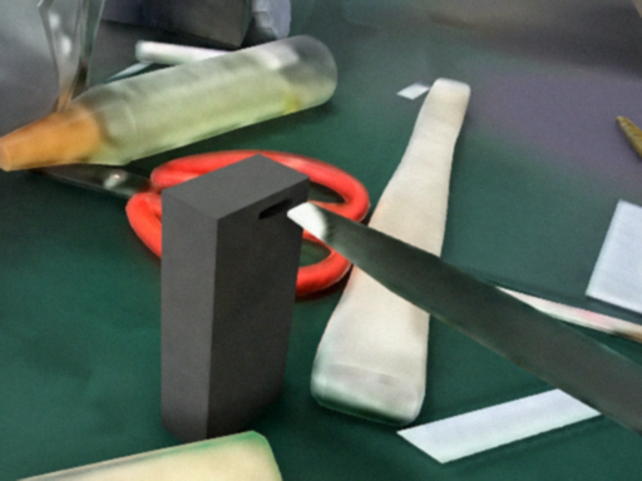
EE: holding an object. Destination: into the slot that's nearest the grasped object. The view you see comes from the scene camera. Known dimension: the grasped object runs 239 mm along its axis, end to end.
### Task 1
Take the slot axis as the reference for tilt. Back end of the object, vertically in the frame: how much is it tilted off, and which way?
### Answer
3°, down

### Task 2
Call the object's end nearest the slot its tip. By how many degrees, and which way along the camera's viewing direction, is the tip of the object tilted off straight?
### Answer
2° toward the camera

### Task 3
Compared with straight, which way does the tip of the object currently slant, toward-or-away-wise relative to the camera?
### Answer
Toward the camera

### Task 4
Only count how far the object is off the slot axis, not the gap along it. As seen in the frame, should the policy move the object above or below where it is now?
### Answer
Below

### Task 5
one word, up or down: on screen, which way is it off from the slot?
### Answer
up

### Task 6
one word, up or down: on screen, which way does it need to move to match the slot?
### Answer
down

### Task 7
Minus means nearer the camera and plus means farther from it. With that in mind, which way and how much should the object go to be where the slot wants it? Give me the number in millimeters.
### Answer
-4 mm
